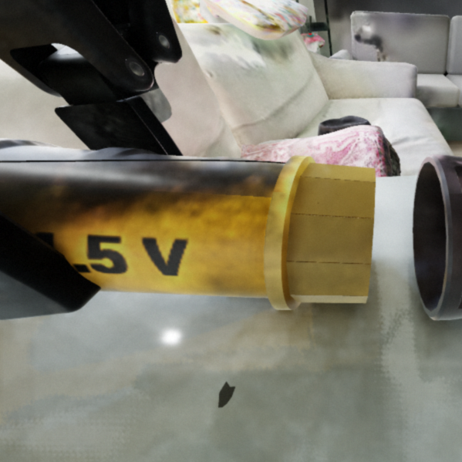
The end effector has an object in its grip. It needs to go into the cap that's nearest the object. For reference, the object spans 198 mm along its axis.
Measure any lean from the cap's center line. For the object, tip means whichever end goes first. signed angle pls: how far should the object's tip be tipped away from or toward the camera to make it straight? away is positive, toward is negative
-3°
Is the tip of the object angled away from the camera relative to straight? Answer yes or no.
yes
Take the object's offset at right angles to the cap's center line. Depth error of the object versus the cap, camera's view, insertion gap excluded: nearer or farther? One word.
farther
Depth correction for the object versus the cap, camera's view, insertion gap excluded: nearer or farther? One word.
nearer
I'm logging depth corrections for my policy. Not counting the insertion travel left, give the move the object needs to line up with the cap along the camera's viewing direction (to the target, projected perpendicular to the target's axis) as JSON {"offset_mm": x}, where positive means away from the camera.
{"offset_mm": -6.8}
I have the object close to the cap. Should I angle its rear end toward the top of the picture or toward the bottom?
Bottom
